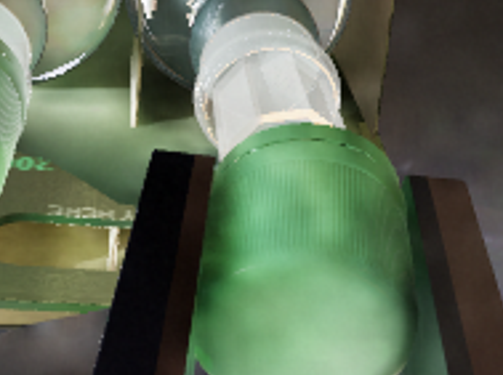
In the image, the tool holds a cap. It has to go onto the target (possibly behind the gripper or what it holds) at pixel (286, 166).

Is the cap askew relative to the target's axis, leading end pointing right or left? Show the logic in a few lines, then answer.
Leading end at (305, 198)
20 mm back along its center line: (304, 322)
If it were straight, that would be at (337, 309)
The difference has a component of 35.1 px left
At about 9.29 px/mm, that's 35.1 / 9.29 = 3.8 mm
Its rear end leans asin(3.8 / 20) = 11° that way, so its leading end points right
=> right

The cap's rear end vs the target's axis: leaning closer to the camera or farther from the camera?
farther

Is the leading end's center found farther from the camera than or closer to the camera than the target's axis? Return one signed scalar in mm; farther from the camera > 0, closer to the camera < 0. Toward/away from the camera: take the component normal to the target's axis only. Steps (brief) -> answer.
Leading end at (305, 198), target at (286, 166)
Gap along the axis ≈ 14.4 mm
Pushed straight on, it lands at (289, 139)
Its miss has a component of 26.0 px closer to the camera
Scale that way ≈ 5.57 px/mm
Offset = 26.0 / 5.57 = 4.7 mm
=> -4.7

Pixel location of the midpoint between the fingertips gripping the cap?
(302, 222)

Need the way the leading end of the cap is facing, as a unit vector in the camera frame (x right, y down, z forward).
[-0.03, -0.54, 0.84]
